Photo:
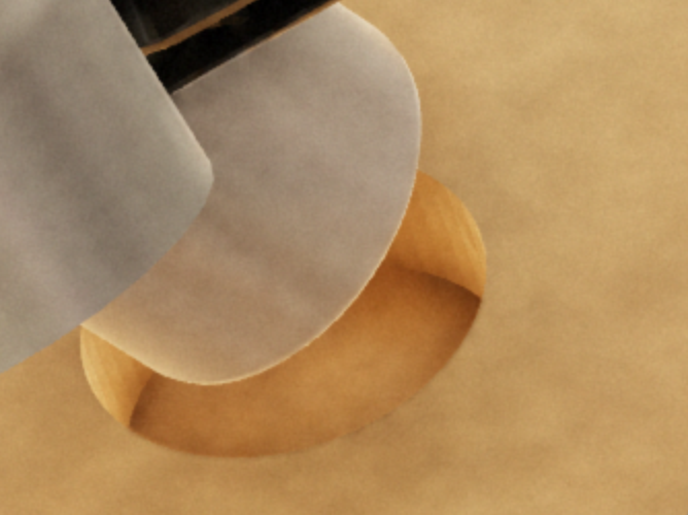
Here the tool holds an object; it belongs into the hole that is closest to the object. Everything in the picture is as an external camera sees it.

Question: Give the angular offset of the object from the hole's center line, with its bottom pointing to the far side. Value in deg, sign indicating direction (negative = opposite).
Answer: +2

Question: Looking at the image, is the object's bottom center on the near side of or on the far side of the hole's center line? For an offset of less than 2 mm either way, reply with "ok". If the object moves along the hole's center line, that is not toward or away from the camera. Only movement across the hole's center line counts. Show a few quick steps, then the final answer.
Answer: Bottom at (279, 208), hole at (282, 302)
Gap along the axis ≈ 8.3 mm
Pushed straight in, it lands at (308, 289)
Its miss has a component of 3.3 px to the far side
Scale that way ≈ 9.56 px/mm
Offset = 3.3 / 9.56 = 0.3 mm
So: ok

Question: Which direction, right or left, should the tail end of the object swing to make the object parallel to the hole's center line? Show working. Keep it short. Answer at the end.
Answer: Bottom at (279, 208)
10 mm back along its center line: (183, 147)
If it were straight, that would be at (243, 109)
The difference has a component of 68.5 px left
At about 14.31 px/mm, that's 68.5 / 14.31 = 4.8 mm
Its tail end leans asin(4.8 / 10) = 29° that way, so its bottom points right
So: right
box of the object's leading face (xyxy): [130, 27, 431, 392]
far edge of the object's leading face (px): (229, 81)
